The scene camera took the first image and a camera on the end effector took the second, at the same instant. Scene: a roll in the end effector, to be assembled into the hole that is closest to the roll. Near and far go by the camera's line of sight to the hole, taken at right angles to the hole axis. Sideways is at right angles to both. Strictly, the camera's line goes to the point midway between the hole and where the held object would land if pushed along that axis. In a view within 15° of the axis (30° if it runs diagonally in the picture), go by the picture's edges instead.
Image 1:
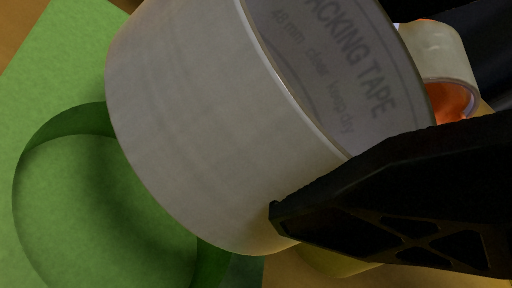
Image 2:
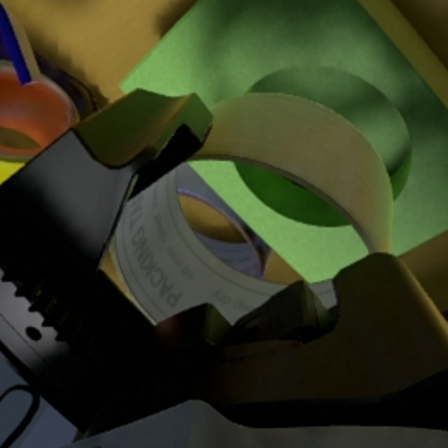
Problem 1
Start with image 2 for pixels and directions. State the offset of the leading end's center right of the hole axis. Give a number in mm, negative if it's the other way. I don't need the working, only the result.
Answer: -6.8

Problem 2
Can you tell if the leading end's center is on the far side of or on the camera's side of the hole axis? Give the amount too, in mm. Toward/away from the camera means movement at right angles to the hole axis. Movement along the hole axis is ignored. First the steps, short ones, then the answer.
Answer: Image 2: leading end at (276, 201), hole at (317, 153)
Image 1: leading end at (227, 123), hole at (139, 203)
Let g be the gap along the axis, d the offset away from image 2's camera, and s the offset to the right in image 2
s ≈ -6.8 mm
In image 2 it looks 20.8 mm out along the axis: 0.54 g + 0.84 d + 0.02 s = 20.8
In image 1 it looks 34.0 mm out along the axis: 0.57 g - 0.69 d - 0.44 s = 34.0
Solving: g = 47.6 mm, d = -5.7 mm
=> camera's side, 5.7 mm

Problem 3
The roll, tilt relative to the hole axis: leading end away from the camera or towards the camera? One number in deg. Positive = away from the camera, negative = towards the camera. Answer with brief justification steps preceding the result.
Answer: If it were straight, the roll would be seen about 40° from end-on
It's seen about 34° from end-on
Its tail end leans 40 - 34 = 6° towards the camera, so its leading end points away from the camera
=> 6
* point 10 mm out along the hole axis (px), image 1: (153, 192)
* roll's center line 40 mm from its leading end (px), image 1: (333, 50)
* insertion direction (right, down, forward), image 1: [-0.62, 0.44, 0.65]
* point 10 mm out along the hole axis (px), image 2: (312, 165)
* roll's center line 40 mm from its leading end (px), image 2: (242, 272)
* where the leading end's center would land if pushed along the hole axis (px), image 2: (307, 136)
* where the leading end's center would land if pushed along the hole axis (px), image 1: (150, 185)

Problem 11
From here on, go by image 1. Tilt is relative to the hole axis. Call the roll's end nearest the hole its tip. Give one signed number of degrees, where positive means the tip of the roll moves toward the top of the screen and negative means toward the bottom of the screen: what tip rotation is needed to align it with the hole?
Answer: -3

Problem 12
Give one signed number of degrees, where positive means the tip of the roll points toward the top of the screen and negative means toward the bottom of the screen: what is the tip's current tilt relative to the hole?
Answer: 3

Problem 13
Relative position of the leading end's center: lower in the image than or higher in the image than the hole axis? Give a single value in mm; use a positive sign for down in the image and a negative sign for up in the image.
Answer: -2.6

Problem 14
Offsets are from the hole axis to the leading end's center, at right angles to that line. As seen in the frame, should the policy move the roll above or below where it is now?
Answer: Below
